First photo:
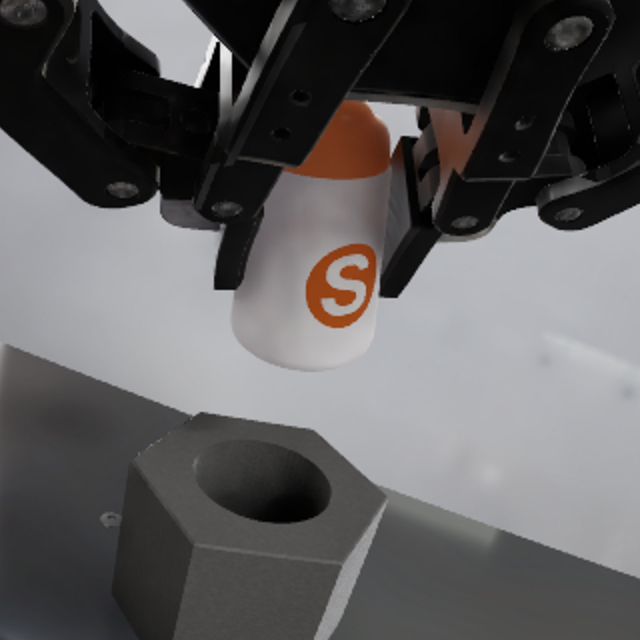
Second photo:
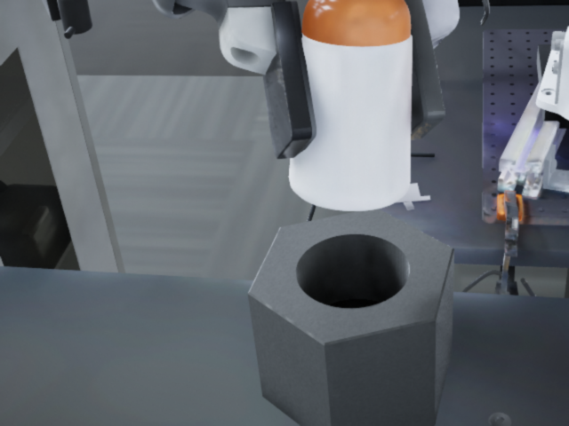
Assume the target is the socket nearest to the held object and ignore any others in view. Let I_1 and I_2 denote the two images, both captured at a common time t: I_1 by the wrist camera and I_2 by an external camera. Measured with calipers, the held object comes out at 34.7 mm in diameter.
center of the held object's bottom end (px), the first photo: x=301, y=334
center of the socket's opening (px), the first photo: x=263, y=478
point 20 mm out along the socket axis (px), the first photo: x=280, y=411
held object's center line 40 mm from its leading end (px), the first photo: x=318, y=180
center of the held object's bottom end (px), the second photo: x=348, y=189
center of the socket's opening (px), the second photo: x=352, y=269
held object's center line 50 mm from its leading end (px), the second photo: x=356, y=18
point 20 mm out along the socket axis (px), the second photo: x=349, y=219
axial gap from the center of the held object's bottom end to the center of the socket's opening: 37.4 mm
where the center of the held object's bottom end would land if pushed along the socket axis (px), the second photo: x=354, y=287
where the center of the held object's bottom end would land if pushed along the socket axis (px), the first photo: x=268, y=461
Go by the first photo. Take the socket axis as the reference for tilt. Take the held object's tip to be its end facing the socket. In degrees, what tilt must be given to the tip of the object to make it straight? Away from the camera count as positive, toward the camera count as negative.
-12°
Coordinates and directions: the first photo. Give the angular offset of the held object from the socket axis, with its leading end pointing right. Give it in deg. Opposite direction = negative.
+6
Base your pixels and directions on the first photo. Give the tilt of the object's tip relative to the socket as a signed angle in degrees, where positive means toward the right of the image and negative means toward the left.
+6°
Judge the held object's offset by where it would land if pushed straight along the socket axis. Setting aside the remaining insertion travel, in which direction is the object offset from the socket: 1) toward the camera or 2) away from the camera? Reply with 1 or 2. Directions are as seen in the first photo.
2
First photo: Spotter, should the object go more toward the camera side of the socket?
Yes
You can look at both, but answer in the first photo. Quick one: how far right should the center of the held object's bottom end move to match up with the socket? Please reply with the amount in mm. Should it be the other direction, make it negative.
-0.2
